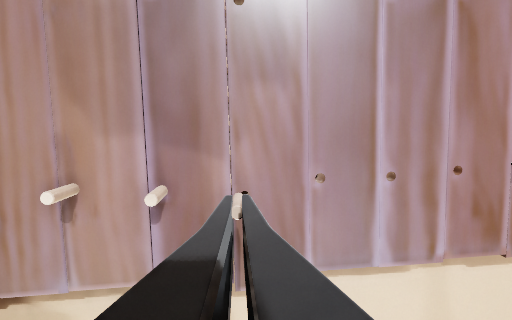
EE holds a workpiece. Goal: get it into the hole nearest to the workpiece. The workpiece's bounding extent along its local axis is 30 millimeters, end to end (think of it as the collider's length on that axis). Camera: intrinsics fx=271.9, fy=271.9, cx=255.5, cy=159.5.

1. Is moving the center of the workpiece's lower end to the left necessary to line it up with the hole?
no

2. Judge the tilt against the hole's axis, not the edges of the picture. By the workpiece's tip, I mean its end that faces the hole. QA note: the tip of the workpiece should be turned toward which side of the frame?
Left

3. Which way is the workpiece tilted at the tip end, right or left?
Right

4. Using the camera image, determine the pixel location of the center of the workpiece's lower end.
(238, 198)

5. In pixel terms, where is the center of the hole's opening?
(244, 196)

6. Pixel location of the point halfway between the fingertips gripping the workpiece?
(237, 206)

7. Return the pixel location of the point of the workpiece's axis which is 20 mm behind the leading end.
(237, 207)

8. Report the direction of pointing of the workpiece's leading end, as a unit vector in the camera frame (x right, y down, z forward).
[-0.05, -0.04, 1.00]

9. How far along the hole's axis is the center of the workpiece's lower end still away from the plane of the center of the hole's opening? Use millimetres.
Unclear from nearly end-on: about 0 to 15 mm. A look from the side would settle it.

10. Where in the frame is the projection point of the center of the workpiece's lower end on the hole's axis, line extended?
(245, 199)

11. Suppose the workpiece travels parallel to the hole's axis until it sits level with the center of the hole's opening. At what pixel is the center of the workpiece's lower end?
(238, 195)

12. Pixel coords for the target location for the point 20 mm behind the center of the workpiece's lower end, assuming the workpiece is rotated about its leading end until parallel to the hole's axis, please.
(240, 209)
